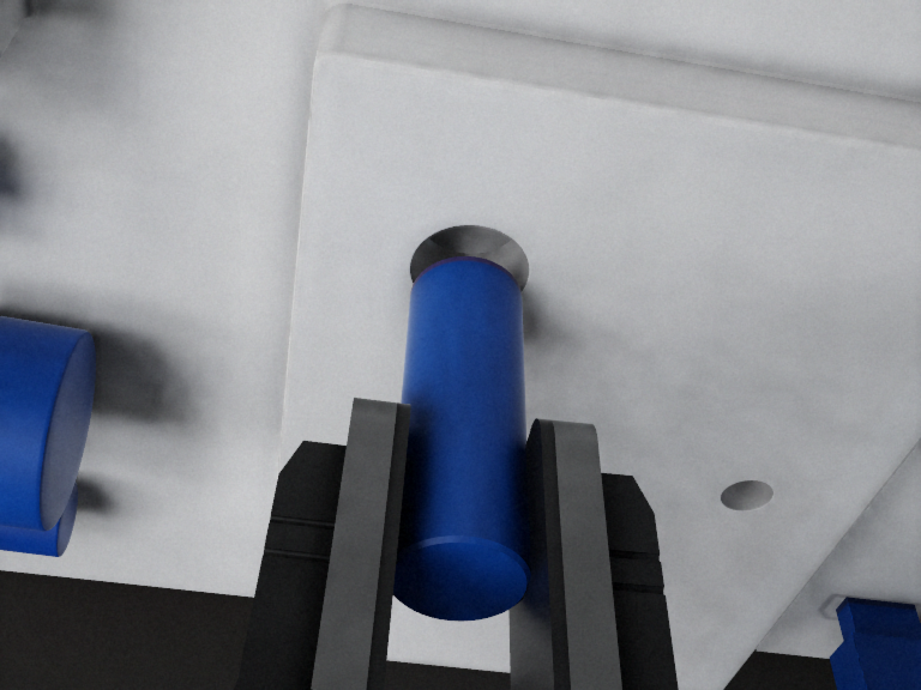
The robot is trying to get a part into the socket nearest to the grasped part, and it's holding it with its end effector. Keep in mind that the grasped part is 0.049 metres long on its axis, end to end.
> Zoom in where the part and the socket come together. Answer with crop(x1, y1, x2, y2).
crop(90, 150, 630, 690)
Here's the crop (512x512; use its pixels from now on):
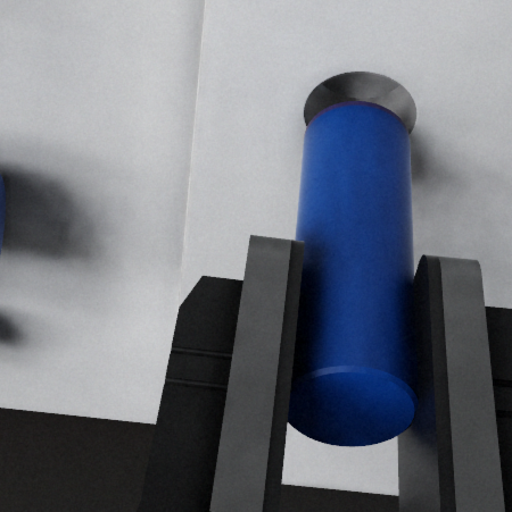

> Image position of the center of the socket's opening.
x=360, y=115

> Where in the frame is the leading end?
x=356, y=140

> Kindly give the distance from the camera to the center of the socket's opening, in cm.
15.0 cm

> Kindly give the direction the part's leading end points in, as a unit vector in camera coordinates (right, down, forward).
[0.02, -0.68, 0.73]

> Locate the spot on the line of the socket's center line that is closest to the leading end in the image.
x=360, y=119

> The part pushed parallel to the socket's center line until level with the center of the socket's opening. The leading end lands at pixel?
x=356, y=137

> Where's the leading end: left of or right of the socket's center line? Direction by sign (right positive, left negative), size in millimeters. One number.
-0.4

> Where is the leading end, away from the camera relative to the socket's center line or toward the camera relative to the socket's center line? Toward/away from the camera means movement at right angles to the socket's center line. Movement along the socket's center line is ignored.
Away

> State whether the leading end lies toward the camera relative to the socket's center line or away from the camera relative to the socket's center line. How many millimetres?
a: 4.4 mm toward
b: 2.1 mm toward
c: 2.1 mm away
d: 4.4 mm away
d

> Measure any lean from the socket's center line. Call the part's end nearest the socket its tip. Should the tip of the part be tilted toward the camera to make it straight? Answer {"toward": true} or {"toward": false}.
{"toward": true}
